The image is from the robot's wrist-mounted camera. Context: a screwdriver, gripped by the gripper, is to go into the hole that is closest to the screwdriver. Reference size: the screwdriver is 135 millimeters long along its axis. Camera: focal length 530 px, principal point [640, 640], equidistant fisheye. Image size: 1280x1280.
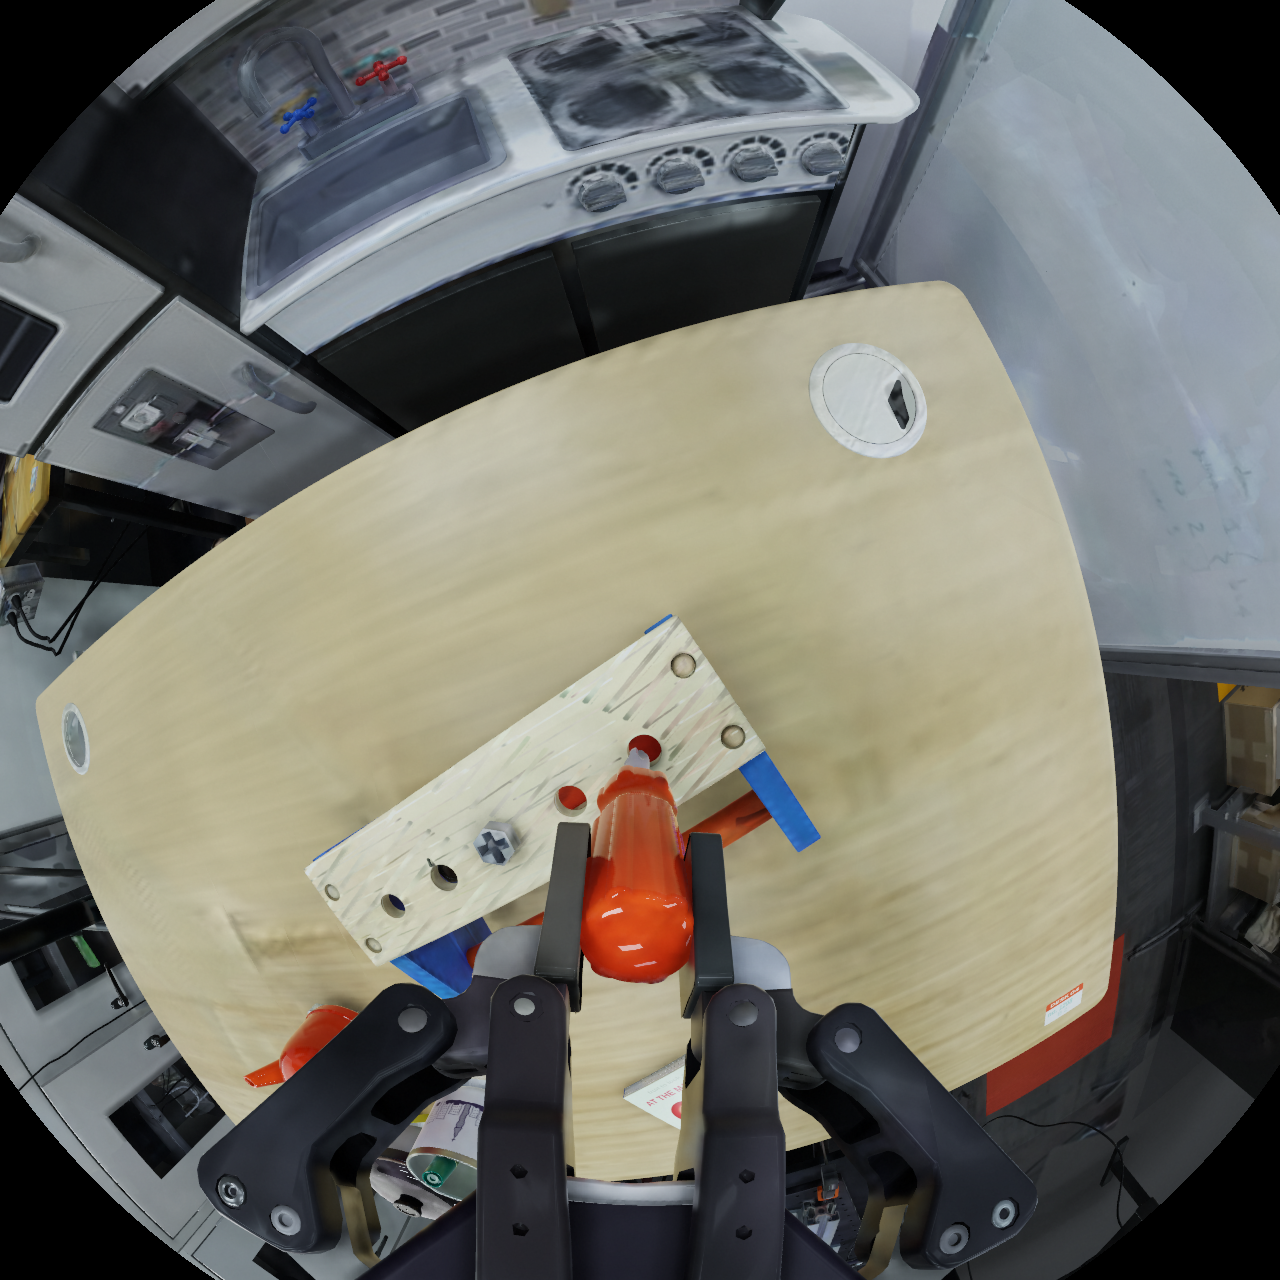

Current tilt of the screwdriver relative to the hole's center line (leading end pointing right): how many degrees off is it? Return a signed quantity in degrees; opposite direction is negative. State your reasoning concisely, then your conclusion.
Leading end at [636, 752]
50 mm back along its center line: [637, 794]
If it were straight, that would be at [626, 787]
The difference has a component of 10.6 px right
At about 2.99 px/mm, that's 10.6 / 2.99 = 3.5 mm
Its rear end leans asin(3.5 / 50) = 4° that way, so its leading end points left
=> -4
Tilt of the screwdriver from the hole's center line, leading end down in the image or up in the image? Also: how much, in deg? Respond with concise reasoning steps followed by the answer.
Leading end at [636, 752]
50 mm back along its center line: [637, 794]
If it were straight, that would be at [626, 787]
The difference has a component of 6.7 px down in the image
At about 2.82 px/mm, that's 6.7 / 2.82 = 2.4 mm
Its rear end leans asin(2.4 / 50) = 3° that way, so its leading end points up in the image
=> up, 3°
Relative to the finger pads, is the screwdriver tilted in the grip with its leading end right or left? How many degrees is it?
0°
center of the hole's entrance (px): [644, 751]
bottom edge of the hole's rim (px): [644, 767]
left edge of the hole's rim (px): [627, 751]
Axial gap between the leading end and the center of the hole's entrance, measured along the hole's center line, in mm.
Unclear from nearly end-on: probably 0 to 10 mm. A look from the side would help.
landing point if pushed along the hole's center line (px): [636, 752]
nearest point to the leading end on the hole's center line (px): [644, 752]
